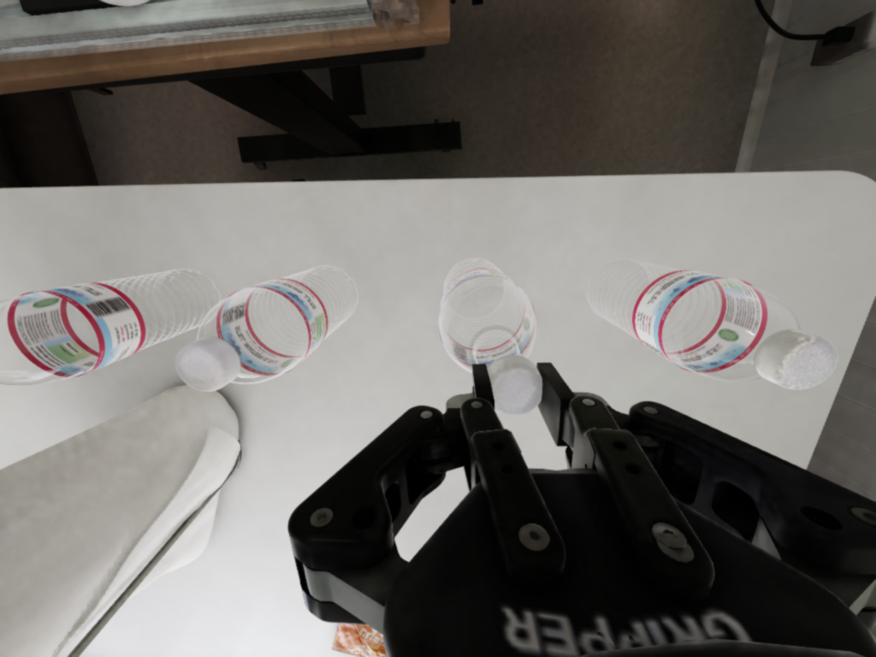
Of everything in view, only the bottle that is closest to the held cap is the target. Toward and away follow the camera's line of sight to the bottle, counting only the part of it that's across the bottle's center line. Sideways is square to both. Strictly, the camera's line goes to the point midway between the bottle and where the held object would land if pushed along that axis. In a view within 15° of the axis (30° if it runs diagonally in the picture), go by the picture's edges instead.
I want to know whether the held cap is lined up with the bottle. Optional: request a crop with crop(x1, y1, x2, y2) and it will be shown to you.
crop(440, 310, 580, 450)
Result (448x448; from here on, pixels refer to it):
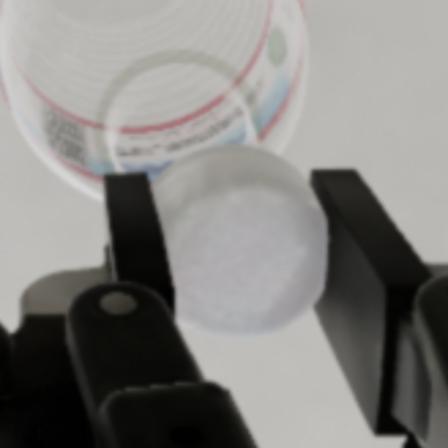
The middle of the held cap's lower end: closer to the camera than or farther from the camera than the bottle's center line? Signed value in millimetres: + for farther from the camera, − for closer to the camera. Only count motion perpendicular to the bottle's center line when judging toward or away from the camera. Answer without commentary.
13
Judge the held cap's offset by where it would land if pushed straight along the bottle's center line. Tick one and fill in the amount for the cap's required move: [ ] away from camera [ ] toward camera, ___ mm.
Toward camera, 13 mm
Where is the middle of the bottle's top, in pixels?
(186, 155)
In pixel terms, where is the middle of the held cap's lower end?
(227, 226)
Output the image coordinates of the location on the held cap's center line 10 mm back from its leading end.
(238, 256)
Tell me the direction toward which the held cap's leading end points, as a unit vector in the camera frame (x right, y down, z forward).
[0.06, -0.28, 0.96]
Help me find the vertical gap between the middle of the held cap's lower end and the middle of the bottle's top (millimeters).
2
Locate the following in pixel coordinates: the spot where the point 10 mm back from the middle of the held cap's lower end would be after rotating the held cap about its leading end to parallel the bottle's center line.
(239, 257)
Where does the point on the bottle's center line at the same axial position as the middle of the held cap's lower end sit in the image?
(187, 160)
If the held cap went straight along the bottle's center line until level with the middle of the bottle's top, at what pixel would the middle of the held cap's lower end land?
(225, 221)
